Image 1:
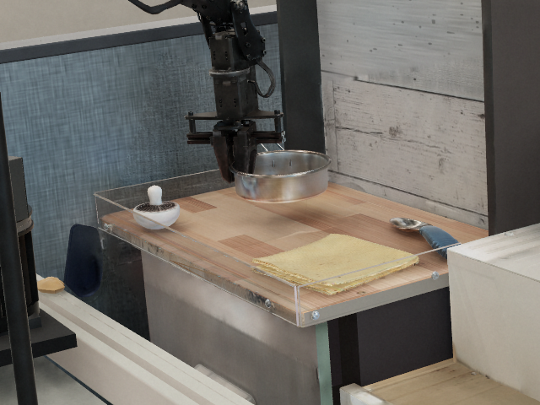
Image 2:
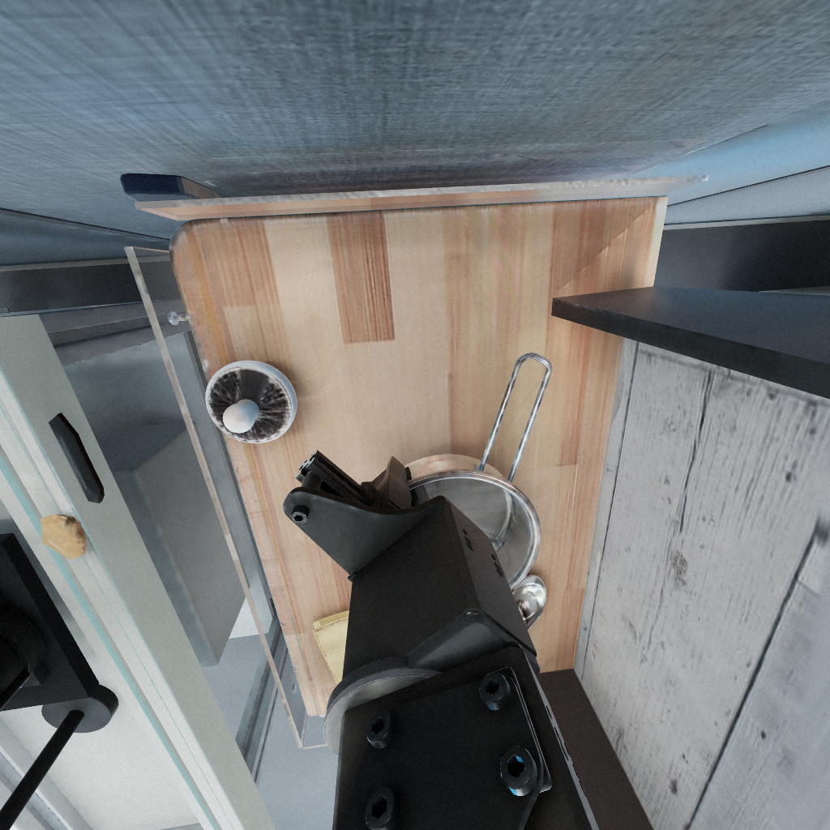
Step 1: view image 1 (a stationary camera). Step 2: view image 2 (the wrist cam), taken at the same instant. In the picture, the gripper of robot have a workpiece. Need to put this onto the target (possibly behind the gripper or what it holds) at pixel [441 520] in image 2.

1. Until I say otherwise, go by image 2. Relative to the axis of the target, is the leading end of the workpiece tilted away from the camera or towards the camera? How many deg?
1° towards

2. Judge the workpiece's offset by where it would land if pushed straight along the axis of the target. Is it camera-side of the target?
Yes.
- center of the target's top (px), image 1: (303, 228)
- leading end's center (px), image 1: (282, 191)
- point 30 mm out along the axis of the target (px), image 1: (301, 197)
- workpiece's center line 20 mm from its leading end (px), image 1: (280, 171)
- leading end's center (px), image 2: (441, 516)
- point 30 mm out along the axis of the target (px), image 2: (449, 550)
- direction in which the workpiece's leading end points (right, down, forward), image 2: [-0.10, -0.38, 0.92]
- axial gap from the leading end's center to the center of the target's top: 31.8 mm
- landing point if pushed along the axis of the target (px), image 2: (434, 487)
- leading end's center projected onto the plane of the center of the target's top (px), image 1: (284, 223)

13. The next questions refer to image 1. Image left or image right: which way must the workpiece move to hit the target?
Image right

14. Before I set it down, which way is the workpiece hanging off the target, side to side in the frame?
Left
